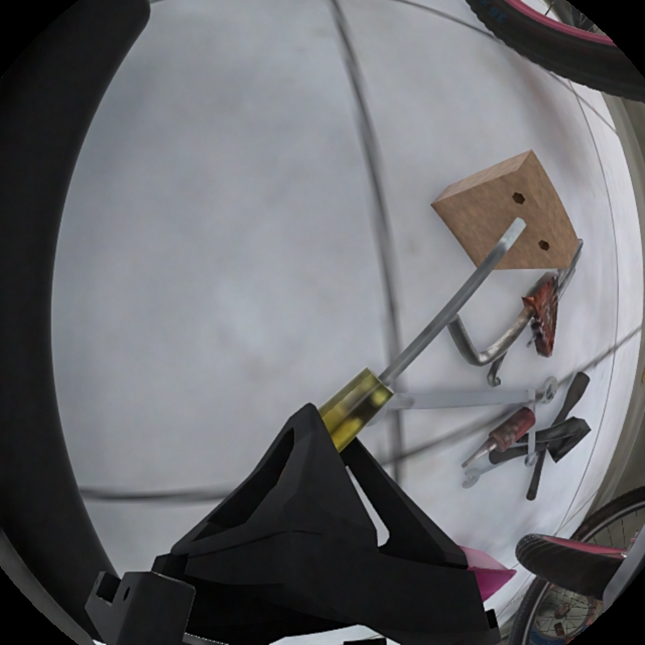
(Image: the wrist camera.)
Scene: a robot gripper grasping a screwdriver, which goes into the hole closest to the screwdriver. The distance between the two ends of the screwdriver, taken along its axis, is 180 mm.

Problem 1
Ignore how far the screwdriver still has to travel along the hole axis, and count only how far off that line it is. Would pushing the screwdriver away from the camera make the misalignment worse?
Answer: No

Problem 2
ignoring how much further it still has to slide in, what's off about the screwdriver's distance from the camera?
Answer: it's too close

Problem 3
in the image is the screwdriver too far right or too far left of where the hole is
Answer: too far right

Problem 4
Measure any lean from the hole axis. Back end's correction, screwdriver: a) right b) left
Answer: a

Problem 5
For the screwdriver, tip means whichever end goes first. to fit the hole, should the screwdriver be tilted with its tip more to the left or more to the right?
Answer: left

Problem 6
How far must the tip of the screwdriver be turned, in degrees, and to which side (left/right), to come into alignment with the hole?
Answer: 3 degrees, left

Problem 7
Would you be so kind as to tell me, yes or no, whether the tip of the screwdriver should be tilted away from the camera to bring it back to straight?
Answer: Yes
